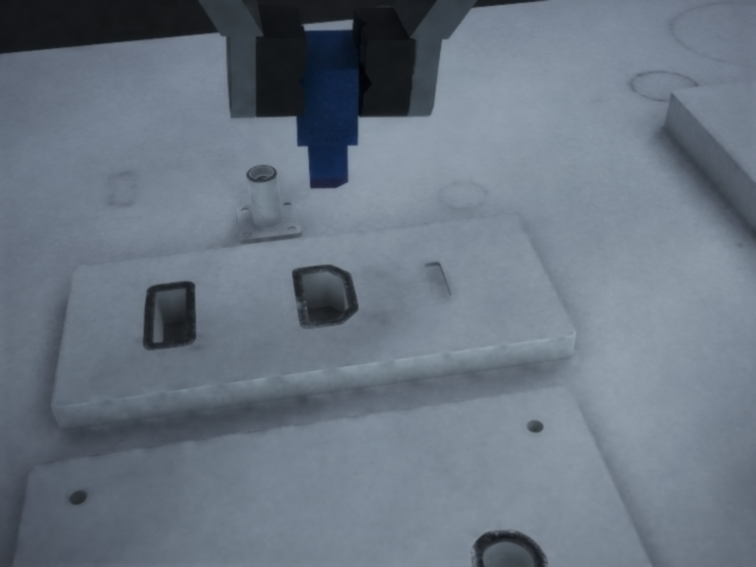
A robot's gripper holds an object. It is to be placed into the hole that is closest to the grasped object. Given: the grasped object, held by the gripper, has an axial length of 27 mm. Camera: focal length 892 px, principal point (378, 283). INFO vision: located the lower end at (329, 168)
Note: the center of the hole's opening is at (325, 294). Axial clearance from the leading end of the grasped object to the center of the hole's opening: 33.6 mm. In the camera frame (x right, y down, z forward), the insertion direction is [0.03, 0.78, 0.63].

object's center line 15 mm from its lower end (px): (326, 105)
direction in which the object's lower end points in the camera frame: [0.01, 0.80, 0.60]
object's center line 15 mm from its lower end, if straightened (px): (324, 106)
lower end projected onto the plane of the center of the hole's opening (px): (338, 287)
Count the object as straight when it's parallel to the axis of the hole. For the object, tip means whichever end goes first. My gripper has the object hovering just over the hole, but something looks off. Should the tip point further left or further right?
Further right.
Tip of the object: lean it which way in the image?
Right
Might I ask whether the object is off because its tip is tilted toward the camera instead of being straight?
Yes
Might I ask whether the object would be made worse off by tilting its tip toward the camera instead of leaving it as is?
Yes
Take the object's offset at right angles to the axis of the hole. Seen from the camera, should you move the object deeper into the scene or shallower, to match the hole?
Shallower
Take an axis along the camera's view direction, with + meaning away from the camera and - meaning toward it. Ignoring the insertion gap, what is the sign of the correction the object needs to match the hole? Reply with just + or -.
-
